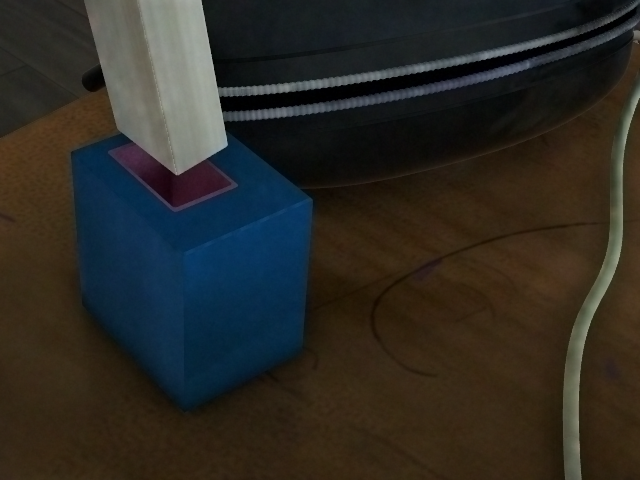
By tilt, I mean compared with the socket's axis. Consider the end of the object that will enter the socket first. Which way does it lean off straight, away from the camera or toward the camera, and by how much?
Away from the camera, 4°
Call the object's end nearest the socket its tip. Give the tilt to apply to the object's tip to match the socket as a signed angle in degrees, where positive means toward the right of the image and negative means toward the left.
-9°
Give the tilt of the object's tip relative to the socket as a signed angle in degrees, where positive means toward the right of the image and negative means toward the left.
+9°
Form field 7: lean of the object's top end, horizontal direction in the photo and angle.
Left, 9°
